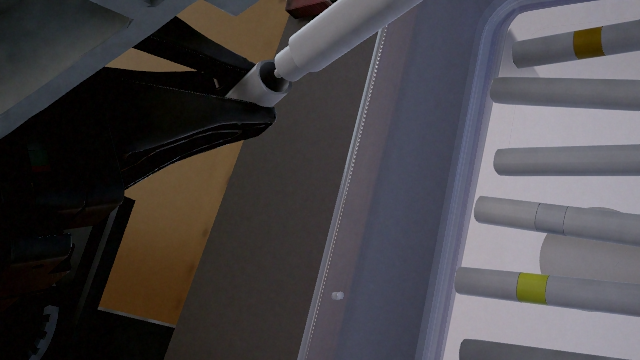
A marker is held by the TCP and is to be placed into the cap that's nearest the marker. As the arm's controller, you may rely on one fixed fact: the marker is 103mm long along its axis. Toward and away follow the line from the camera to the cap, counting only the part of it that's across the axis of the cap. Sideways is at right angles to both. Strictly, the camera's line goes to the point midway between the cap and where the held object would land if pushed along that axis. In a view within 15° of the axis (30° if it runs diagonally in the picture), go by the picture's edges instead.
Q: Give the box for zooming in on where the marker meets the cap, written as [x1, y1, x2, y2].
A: [230, 0, 360, 130]
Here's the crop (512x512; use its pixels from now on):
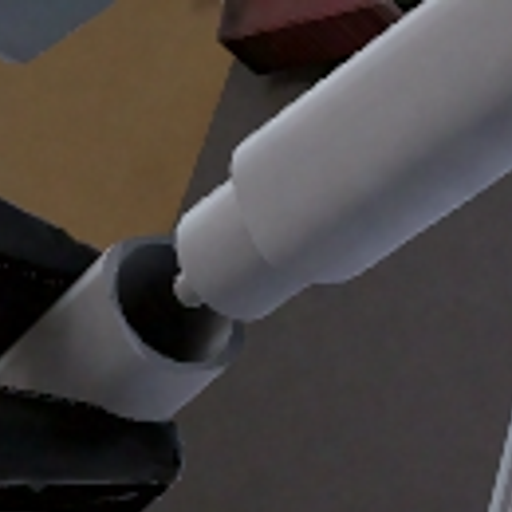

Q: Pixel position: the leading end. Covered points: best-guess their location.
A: (181, 295)

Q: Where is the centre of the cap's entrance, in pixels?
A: (174, 302)

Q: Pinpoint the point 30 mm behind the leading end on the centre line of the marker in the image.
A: (419, 123)

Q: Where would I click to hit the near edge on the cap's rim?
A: (137, 337)

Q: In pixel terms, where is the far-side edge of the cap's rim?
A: (210, 269)

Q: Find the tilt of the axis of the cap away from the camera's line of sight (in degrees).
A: 43 deg

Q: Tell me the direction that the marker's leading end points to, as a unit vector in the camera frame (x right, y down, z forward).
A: [-0.63, 0.32, 0.70]

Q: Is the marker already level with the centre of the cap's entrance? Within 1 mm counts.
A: yes

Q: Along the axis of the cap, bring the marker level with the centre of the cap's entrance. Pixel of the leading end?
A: (176, 300)

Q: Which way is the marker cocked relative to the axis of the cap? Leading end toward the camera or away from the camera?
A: toward

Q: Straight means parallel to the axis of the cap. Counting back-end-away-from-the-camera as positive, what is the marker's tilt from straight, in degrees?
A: 3 degrees

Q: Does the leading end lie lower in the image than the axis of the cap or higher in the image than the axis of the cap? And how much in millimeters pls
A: 0.0 mm

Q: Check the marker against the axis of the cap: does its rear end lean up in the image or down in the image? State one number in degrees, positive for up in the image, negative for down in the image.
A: -5
